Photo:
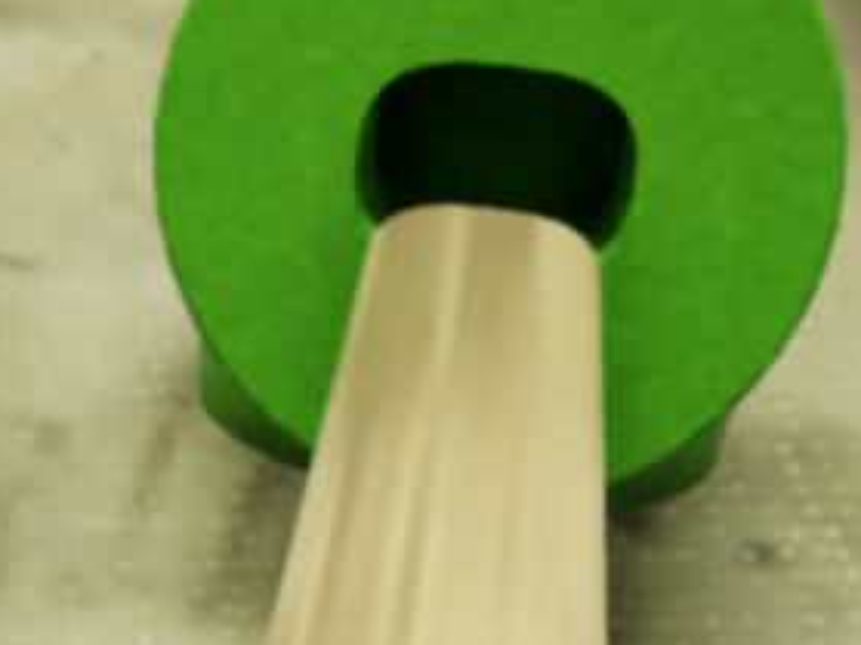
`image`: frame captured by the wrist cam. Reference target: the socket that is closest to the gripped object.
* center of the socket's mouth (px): (494, 175)
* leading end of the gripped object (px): (479, 288)
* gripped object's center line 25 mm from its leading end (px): (466, 400)
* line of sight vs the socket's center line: 10°
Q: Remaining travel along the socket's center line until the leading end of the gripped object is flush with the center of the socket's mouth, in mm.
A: Can't tell exactly when looking along the axis: about 0 to 12 mm. A side view would help.
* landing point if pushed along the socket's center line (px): (480, 278)
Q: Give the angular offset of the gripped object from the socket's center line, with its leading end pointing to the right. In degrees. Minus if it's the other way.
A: 1
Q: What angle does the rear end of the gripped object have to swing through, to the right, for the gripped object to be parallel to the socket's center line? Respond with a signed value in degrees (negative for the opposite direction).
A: 1
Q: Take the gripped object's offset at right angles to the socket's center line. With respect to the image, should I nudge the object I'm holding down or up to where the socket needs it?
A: up
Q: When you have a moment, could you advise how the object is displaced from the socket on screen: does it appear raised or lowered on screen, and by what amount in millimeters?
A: Lowered, 9.6 mm
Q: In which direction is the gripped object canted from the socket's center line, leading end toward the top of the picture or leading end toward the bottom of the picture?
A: up
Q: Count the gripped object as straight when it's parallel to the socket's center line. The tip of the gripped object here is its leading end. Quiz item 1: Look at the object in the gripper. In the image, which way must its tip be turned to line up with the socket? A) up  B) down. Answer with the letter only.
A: B
